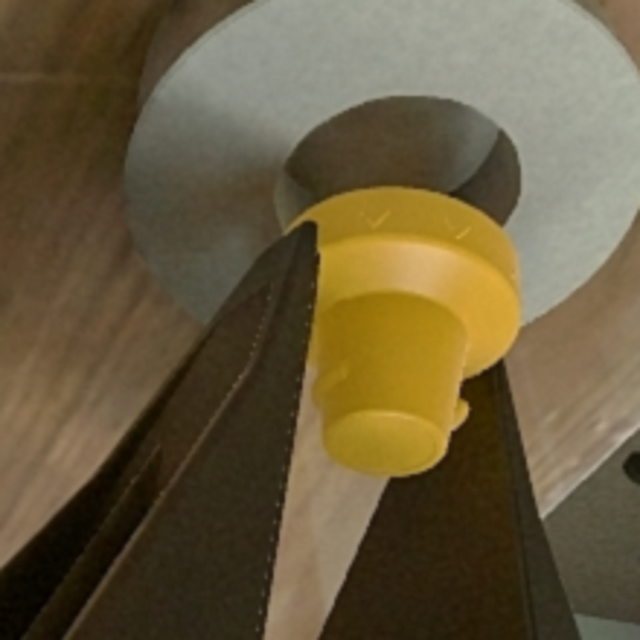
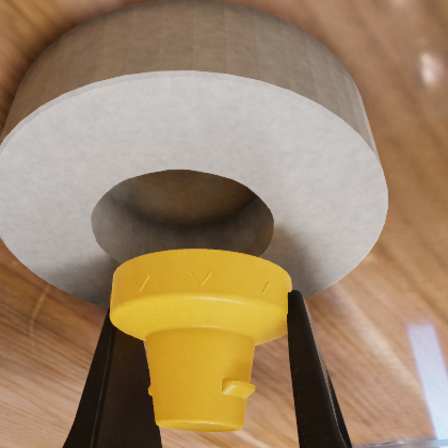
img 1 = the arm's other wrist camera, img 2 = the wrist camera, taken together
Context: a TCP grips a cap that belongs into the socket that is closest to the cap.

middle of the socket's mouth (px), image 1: [400, 194]
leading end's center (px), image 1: [398, 269]
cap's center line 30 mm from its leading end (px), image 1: [384, 442]
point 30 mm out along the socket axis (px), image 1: [425, 334]
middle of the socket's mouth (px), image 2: [181, 231]
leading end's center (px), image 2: [200, 282]
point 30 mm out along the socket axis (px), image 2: [177, 351]
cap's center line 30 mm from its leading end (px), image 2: [199, 424]
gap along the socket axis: 11.4 mm
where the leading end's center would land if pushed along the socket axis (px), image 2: [201, 242]
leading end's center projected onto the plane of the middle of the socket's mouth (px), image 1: [390, 221]
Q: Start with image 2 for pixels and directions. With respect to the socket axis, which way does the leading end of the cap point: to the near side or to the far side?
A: near side
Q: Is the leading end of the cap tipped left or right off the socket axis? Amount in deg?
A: 0 degrees
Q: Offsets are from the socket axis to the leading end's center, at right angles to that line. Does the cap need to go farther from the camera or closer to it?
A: Closer to the camera, by 4.3 mm.
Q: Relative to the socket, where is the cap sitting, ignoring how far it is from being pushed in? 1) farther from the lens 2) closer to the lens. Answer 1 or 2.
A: 1
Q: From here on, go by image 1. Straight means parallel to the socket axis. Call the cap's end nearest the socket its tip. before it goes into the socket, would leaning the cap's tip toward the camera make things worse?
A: yes
